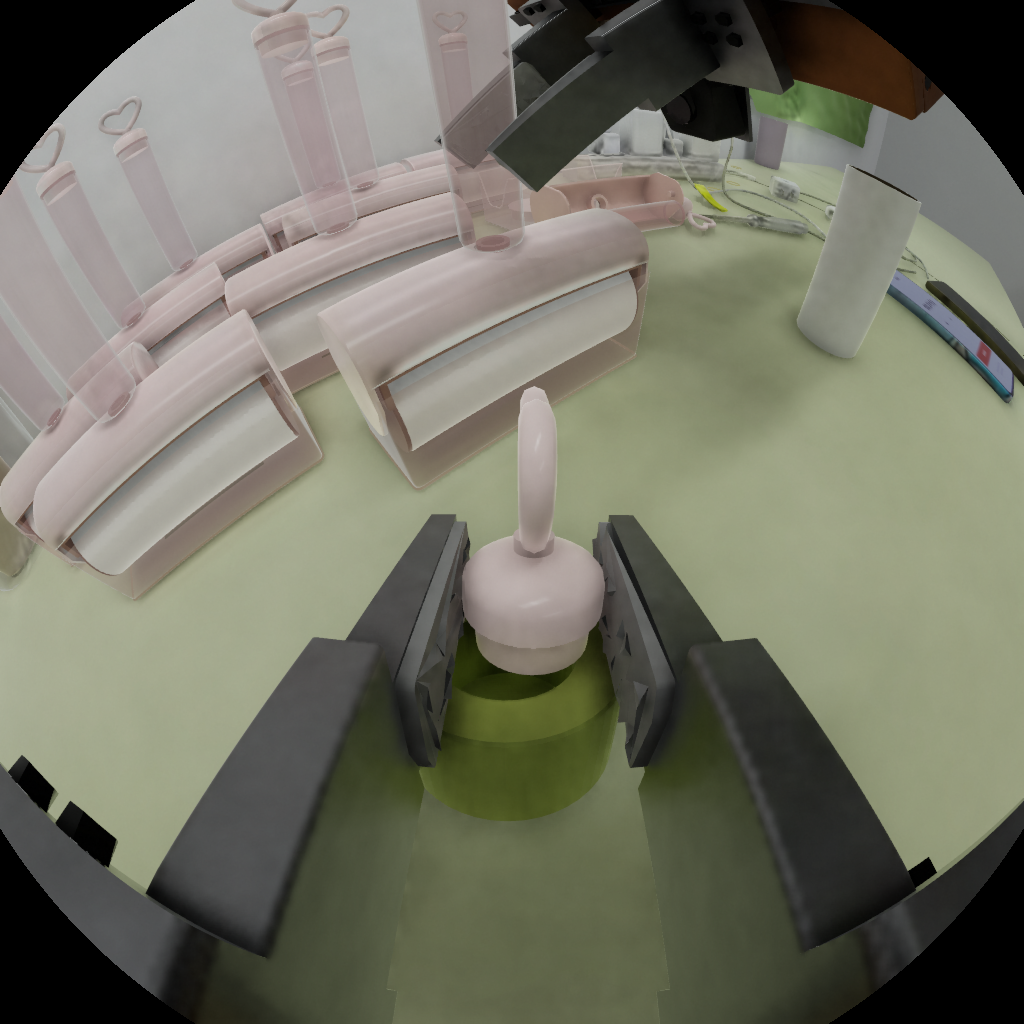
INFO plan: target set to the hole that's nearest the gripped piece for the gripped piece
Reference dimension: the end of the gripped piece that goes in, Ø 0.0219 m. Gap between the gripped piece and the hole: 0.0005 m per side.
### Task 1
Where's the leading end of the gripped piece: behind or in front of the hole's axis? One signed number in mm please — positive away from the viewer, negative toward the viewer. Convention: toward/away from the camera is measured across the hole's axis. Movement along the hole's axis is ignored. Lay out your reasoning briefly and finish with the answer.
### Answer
Leading end at (531,636), hole at (506,651)
Gap along the axis ≈ 1.2 mm
Pushed straight in, it lands at (531,641)
Its miss has a component of 9.5 px away from the viewer
Scale that way ≈ 3.62 px/mm
Offset = 9.5 / 3.62 = 2.6 mm
Final answer: +2.6

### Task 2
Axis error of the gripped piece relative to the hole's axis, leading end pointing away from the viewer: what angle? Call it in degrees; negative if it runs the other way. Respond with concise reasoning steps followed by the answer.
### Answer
If it were straight, the gripped piece would be seen about 54° from end-on
It's seen about 50° from end-on
Its rear end leans 54 - 50 = 4° toward the viewer, so its leading end points away from the viewer
Final answer: +4

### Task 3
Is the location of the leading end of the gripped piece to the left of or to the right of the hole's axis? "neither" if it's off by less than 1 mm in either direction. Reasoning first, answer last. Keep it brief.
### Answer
Leading end at (531,636), hole at (506,651)
Gap along the axis ≈ 1.2 mm
Pushed straight in, it lands at (531,641)
Its miss has a component of 25.2 px to the right
Scale that way ≈ 6.02 px/mm
Offset = 25.2 / 6.02 = 4.2 mm
Final answer: Right

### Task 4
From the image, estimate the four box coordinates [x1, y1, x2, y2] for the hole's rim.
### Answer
[436, 613, 576, 700]

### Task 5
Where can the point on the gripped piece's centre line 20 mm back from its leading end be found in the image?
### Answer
(534,528)

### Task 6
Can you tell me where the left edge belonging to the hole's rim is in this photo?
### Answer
(437,649)

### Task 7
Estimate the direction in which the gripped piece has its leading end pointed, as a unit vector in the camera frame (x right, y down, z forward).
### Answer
[0.01, 0.92, 0.39]

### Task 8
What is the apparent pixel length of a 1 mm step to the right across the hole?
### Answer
6.1

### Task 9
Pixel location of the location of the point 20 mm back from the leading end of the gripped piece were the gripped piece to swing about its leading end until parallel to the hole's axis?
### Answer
(533,524)

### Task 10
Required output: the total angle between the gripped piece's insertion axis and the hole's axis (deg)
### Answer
4
